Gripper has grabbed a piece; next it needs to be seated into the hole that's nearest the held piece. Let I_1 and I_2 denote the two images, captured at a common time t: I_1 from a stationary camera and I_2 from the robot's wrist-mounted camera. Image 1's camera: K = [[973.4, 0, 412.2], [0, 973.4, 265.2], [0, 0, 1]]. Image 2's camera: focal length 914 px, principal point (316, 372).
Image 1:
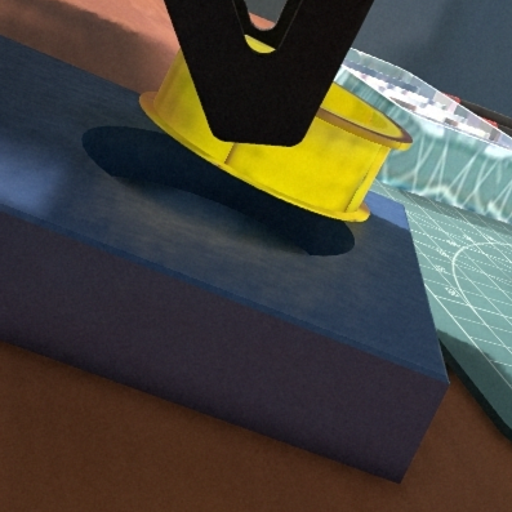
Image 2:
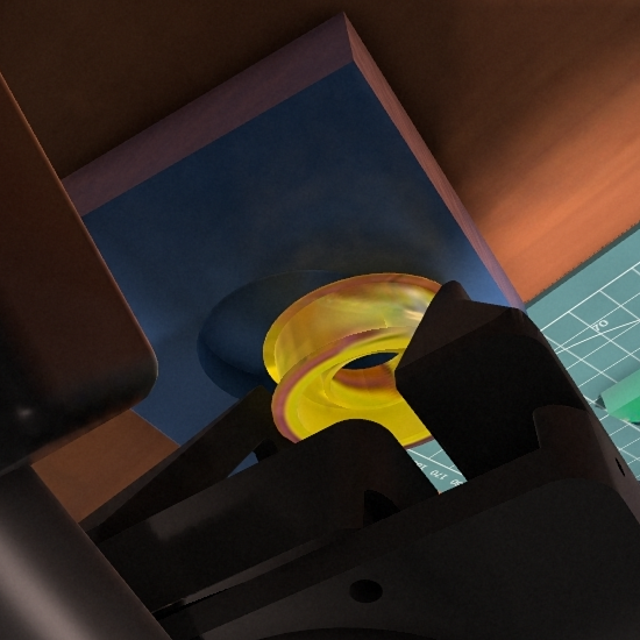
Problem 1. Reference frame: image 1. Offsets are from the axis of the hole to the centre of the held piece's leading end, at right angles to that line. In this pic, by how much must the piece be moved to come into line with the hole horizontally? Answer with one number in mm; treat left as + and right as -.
+3.5 mm
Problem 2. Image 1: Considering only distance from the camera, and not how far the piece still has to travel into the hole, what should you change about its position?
Move it closer to the camera
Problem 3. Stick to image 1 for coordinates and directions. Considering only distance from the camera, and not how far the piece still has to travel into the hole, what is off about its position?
It is too far from the camera
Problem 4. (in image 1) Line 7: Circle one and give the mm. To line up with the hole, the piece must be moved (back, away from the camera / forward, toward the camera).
Forward, toward the camera, 14.8 mm
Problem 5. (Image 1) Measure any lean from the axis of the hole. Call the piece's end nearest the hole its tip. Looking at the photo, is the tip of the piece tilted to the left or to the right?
To the left.
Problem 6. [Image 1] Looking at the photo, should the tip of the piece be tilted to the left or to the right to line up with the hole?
To the right.
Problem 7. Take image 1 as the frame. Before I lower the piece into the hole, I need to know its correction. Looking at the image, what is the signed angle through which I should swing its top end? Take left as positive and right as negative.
5°
